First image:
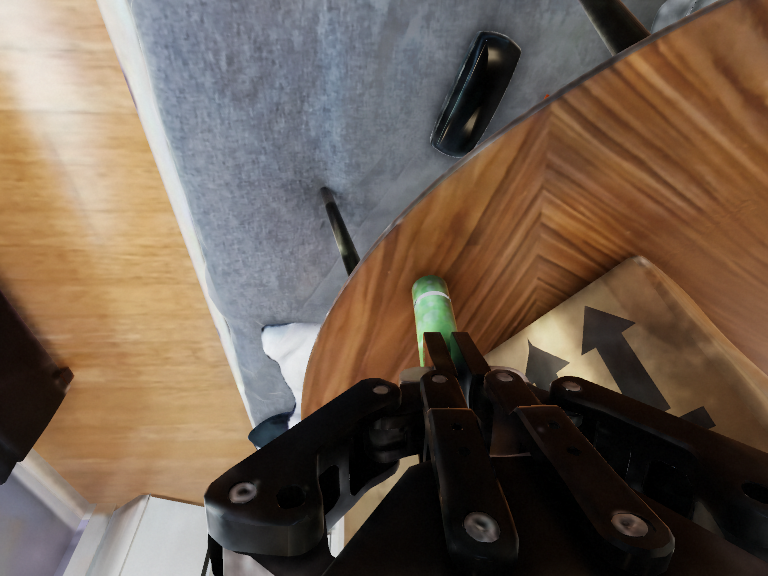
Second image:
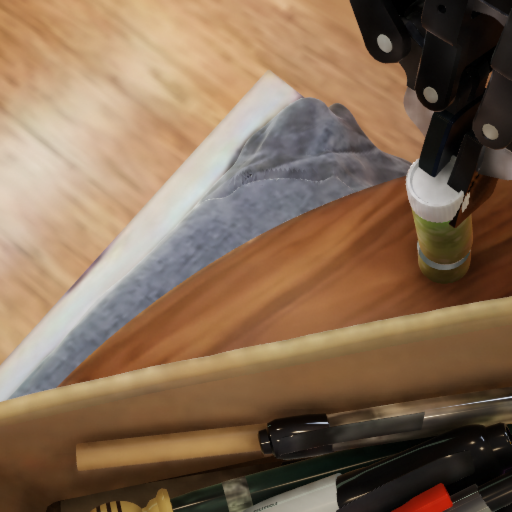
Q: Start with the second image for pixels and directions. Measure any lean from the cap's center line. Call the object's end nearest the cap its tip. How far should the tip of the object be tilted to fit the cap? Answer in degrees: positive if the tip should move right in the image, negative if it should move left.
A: -2.2°
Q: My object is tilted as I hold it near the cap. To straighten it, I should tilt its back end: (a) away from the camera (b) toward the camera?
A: a
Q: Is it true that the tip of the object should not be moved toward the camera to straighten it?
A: No
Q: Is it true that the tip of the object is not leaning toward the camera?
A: Yes
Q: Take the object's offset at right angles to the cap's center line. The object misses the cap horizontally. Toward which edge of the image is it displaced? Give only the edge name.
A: right
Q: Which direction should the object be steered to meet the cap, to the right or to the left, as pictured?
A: It should be steered to the left.
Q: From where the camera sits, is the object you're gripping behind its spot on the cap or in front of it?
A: Behind
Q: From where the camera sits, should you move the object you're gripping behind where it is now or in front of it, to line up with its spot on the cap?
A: In front
